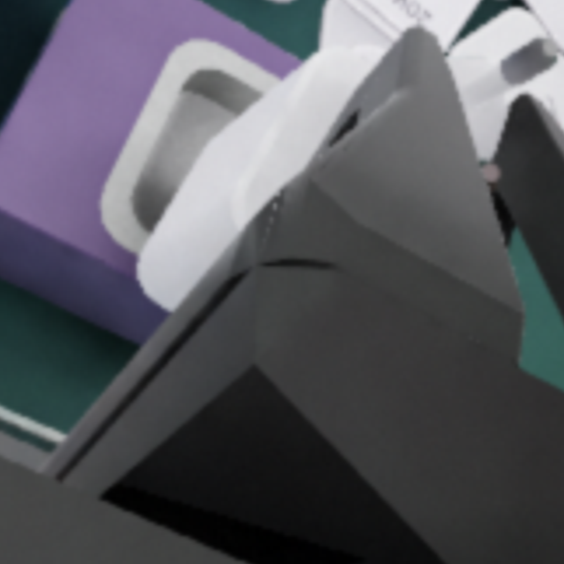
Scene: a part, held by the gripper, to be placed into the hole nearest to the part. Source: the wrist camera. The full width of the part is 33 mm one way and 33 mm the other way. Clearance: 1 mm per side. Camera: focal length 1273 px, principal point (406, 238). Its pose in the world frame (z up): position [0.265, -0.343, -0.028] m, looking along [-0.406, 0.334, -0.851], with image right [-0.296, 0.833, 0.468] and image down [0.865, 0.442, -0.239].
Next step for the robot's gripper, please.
Twist the part 6° anticlockwise, as seen from its rear end. Move the part 3.7 mm to the right and 18.2 mm toward the top of the picture. Then push it straight in.
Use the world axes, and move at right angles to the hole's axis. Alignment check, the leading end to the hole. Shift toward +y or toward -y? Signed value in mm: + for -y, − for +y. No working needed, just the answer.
2.6
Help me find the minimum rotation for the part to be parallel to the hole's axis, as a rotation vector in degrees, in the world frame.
[1, -1, 0]
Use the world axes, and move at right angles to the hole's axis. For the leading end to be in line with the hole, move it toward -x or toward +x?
-x
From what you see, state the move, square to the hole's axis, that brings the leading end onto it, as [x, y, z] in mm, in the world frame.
[-18.4, -2.6, 0.0]
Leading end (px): (256, 254)
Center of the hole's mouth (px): (244, 180)
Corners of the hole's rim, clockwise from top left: (196, 55), (357, 147), (293, 308), (118, 218)
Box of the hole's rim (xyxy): [118, 55, 357, 308]
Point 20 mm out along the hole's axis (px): (287, 147)
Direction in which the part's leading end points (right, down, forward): [-0.47, 0.21, 0.86]
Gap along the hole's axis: 16.8 mm
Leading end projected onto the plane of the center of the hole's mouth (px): (221, 275)
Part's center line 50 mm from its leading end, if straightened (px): (396, 167)
